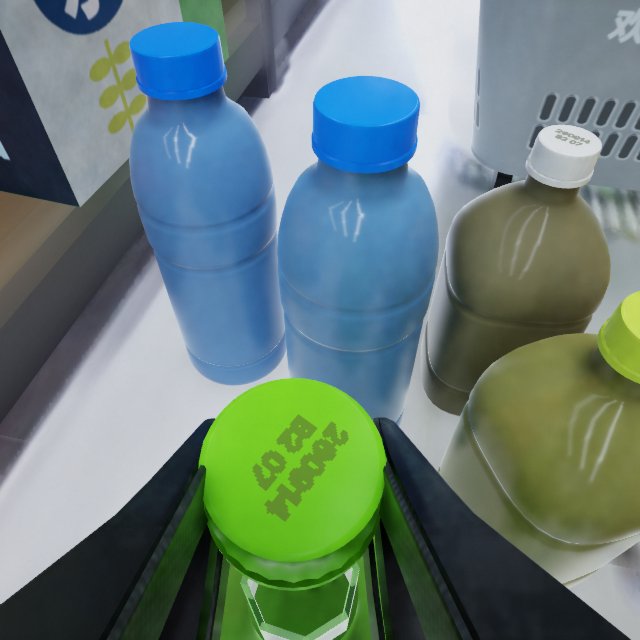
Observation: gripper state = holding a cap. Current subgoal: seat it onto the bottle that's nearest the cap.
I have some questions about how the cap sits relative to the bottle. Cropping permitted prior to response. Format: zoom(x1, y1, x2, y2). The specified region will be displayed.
zoom(70, 260, 450, 640)
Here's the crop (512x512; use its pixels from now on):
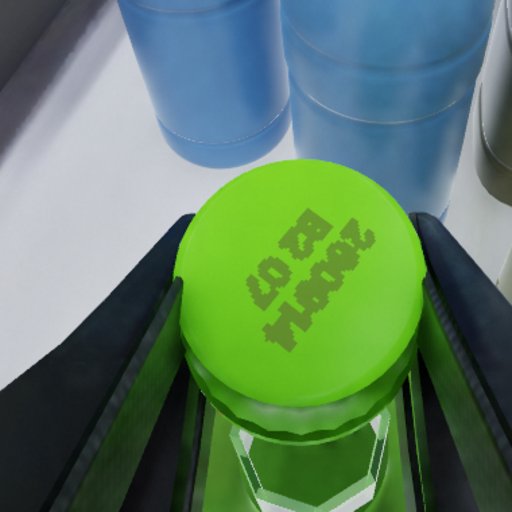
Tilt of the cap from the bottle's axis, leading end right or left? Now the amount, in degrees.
1° left
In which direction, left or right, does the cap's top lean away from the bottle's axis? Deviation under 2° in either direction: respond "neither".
neither
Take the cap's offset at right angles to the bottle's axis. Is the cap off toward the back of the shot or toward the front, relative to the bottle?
Toward the back
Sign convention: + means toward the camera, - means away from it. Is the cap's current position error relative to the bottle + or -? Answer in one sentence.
The error is -.
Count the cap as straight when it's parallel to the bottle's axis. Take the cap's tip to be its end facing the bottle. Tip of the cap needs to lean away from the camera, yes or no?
No
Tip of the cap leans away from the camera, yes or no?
Yes
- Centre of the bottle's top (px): [310, 424]
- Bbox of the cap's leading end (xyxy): [184, 207, 419, 444]
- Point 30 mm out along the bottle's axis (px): [301, 361]
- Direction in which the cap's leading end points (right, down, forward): [-0.03, 0.58, 0.82]
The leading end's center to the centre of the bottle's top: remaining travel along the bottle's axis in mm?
Can't tell exactly when looking along the axis: about 18 to 31 mm. A look from the side would settle it.
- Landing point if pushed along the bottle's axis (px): [309, 375]
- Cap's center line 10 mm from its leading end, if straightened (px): [298, 283]
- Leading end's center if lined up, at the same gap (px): [302, 370]
